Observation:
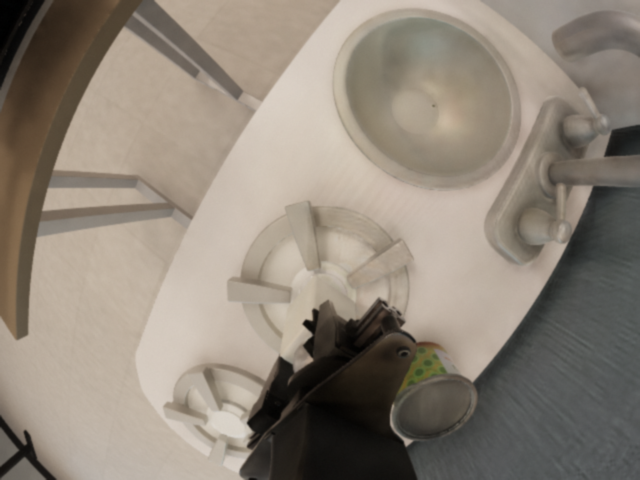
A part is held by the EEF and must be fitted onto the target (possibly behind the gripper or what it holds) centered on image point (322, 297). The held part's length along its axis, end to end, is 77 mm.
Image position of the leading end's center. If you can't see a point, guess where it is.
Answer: [320, 307]

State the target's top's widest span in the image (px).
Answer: 49

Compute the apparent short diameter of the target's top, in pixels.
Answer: 46

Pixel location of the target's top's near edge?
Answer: [327, 273]

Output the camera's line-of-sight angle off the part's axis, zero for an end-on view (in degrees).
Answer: 25

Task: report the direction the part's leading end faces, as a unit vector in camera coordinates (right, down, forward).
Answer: [0.02, -0.21, 0.98]

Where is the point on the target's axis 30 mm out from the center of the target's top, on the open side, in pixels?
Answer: [319, 312]

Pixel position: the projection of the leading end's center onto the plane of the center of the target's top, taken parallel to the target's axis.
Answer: [321, 300]

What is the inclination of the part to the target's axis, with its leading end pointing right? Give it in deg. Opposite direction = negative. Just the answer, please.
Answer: -3

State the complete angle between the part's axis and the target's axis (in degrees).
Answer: 5
